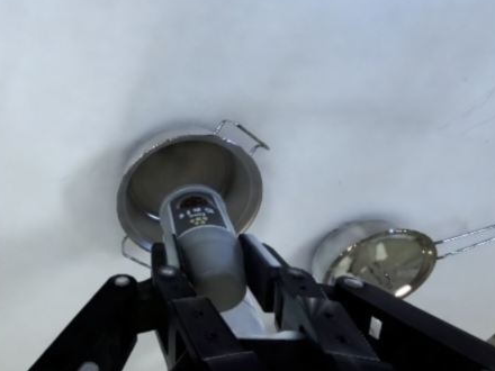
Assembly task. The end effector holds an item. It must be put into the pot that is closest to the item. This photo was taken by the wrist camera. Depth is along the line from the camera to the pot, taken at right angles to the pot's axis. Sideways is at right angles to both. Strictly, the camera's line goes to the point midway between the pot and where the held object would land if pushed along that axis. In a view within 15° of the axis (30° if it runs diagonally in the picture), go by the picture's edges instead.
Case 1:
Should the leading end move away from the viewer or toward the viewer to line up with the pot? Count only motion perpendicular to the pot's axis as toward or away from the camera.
toward
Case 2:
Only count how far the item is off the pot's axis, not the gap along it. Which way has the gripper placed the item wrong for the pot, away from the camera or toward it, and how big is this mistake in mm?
Away from the camera, 4.9 mm.
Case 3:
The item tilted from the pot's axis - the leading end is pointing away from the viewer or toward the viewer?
away
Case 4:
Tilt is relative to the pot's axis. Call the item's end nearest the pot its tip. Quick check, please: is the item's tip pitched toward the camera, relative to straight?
No
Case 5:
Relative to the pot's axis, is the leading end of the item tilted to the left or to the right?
right
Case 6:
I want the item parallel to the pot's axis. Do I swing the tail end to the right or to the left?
right
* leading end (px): (191, 212)
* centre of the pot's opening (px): (189, 203)
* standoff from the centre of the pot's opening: 3.6 mm
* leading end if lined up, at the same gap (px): (191, 206)
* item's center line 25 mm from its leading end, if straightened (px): (201, 236)
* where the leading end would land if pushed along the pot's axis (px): (190, 209)
